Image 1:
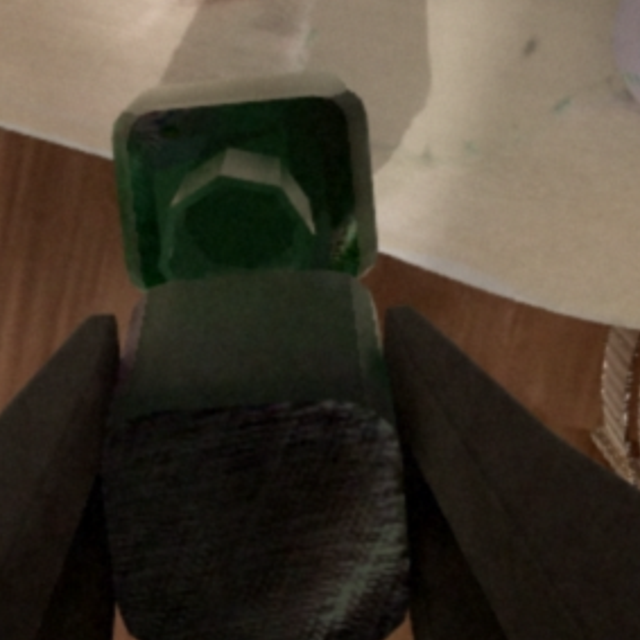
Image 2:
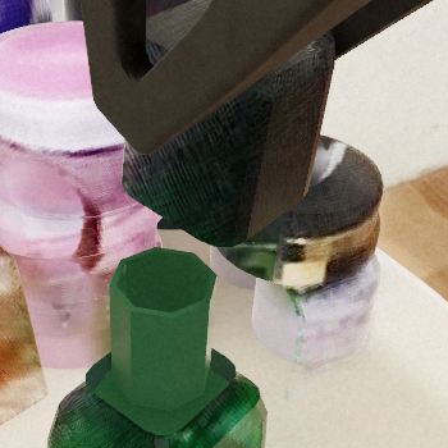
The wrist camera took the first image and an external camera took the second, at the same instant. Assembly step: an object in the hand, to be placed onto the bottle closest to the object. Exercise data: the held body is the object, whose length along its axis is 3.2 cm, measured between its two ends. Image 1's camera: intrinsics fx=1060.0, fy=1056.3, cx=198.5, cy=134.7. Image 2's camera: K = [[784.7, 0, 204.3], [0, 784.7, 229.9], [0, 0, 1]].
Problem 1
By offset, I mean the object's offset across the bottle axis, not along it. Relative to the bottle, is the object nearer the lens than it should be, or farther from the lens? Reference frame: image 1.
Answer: Farther

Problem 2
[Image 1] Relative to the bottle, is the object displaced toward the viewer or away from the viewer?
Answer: Away from the viewer

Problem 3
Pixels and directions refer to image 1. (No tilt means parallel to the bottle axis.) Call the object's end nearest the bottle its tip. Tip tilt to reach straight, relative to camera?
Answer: 4° away from the camera.

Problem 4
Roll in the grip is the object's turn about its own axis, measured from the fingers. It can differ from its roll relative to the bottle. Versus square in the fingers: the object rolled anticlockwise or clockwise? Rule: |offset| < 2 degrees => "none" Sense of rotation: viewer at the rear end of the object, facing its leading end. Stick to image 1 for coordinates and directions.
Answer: Anticlockwise

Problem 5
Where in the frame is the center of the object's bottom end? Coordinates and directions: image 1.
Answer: (258, 385)

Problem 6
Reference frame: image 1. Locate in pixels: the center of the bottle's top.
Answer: (236, 252)

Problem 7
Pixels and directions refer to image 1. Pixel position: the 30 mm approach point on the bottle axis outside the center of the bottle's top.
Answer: (227, 310)

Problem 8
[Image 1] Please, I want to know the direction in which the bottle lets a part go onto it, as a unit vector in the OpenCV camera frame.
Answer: [0.07, -0.13, 0.99]

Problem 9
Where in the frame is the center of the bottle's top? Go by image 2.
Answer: (163, 280)

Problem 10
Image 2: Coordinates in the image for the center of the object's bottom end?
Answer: (215, 184)

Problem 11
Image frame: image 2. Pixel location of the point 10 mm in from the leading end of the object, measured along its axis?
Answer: (222, 141)

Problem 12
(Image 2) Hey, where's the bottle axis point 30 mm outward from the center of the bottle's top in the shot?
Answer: (166, 164)

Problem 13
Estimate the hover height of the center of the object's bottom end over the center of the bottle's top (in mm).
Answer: 28.7

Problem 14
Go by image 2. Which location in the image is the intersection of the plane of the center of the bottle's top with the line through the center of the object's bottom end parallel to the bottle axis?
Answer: (207, 295)

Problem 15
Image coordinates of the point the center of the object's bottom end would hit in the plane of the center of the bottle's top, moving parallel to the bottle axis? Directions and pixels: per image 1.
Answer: (260, 317)

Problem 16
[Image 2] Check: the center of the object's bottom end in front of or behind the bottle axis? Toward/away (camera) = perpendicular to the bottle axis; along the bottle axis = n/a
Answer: In front
